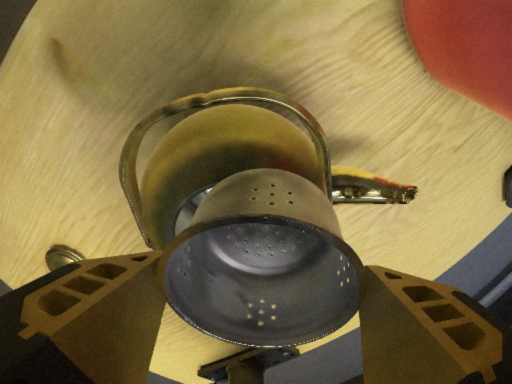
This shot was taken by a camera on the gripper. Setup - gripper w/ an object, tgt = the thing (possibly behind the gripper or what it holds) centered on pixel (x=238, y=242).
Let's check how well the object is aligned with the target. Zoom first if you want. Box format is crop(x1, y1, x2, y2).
crop(130, 50, 440, 360)
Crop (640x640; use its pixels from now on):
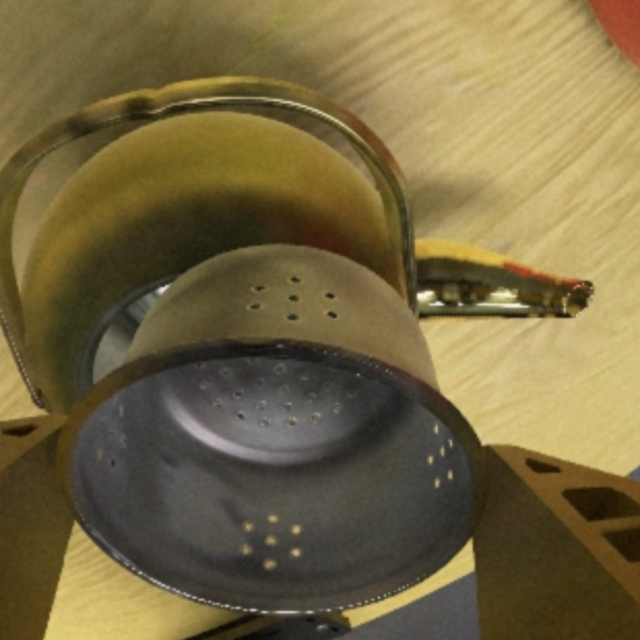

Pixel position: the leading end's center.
[281, 367]

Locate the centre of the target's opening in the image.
[223, 396]

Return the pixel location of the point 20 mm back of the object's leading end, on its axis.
[277, 428]

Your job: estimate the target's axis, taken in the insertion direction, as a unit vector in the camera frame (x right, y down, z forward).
[-0.08, -0.49, 0.87]

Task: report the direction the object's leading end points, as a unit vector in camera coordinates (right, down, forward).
[0.08, -0.49, 0.87]

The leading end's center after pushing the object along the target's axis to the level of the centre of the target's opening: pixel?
[275, 333]

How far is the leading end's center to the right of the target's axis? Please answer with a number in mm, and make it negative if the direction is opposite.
15.1

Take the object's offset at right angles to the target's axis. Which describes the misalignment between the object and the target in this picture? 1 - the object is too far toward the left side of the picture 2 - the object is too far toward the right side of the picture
2

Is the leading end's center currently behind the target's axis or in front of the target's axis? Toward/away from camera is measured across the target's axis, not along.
In front

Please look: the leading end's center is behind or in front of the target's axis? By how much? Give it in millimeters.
19.2 mm in front

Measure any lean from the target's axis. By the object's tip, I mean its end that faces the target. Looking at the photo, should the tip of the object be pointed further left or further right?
It should be pointed further left.

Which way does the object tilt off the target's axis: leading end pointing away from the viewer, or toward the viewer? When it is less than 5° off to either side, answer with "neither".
neither
